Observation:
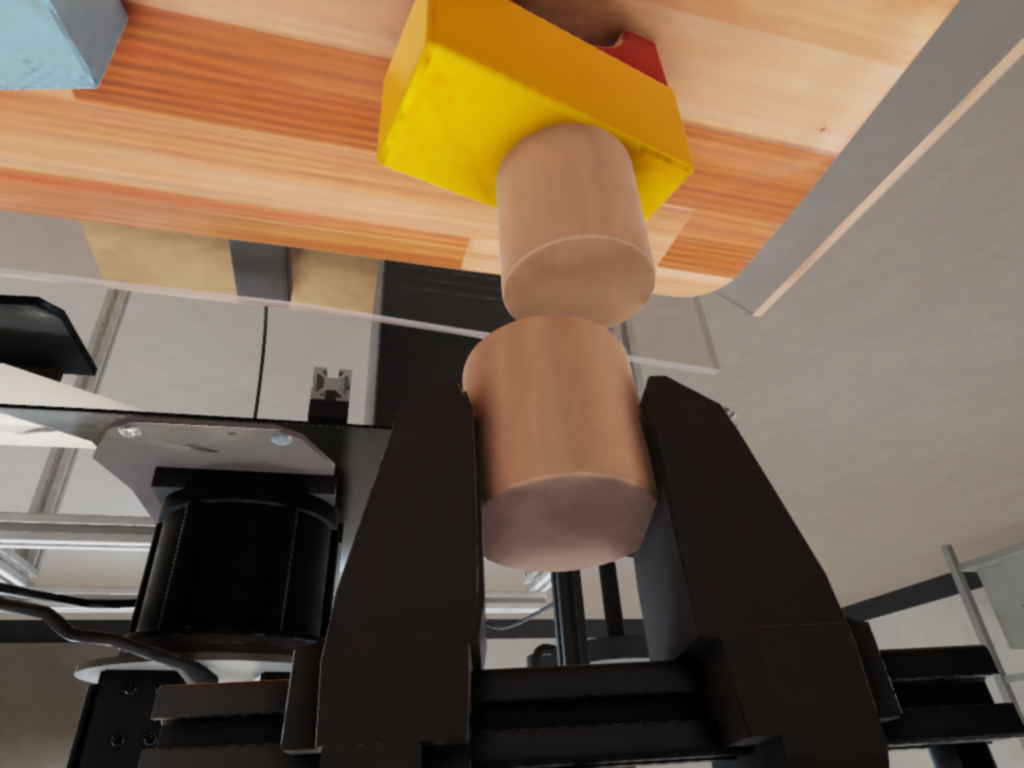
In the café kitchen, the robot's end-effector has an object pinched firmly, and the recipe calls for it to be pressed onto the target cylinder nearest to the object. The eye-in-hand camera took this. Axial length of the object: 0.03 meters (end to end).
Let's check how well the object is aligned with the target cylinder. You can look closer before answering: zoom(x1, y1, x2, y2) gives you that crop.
zoom(210, 60, 700, 550)
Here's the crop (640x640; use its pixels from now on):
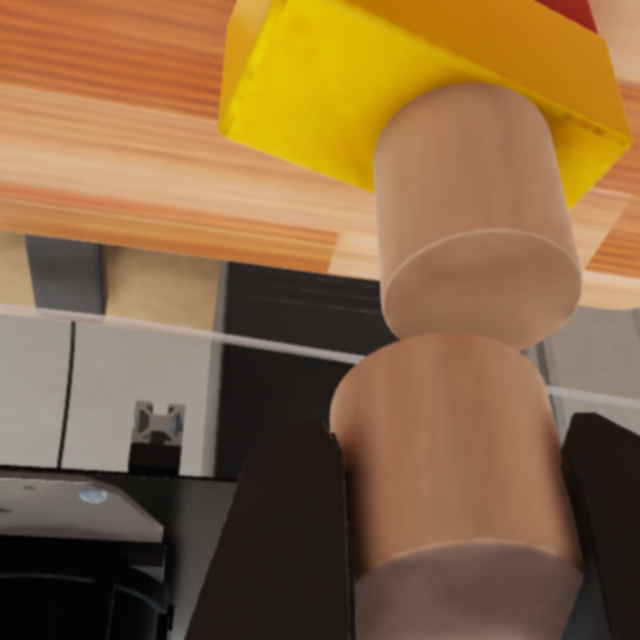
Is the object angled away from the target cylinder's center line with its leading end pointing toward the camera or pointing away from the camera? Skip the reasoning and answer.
away
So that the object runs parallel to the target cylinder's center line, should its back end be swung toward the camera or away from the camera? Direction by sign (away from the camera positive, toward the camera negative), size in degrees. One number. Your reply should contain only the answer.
+10
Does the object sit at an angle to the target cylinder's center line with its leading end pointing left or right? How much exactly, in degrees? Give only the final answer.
left, 2°
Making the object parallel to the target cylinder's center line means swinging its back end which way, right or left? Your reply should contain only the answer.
left
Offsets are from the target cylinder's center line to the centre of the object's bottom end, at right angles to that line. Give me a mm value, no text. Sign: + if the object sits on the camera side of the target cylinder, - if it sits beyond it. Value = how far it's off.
-1.7
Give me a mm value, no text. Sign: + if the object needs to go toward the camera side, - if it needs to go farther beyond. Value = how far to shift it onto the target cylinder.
1.7
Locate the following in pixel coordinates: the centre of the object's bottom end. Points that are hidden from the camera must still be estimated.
[438, 409]
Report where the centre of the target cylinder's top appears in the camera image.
[482, 303]
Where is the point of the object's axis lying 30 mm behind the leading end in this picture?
[463, 610]
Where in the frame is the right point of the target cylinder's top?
[585, 289]
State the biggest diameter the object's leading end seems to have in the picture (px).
217 px
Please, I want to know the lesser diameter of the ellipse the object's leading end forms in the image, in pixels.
144 px
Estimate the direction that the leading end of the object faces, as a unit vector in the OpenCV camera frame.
[-0.06, -0.75, 0.66]
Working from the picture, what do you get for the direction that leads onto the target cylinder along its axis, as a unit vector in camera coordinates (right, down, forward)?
[-0.05, -0.85, 0.52]
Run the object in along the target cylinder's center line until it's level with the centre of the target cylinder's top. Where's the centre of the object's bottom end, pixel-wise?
[429, 317]
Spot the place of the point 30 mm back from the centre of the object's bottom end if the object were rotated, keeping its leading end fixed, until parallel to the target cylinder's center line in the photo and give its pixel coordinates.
[459, 628]
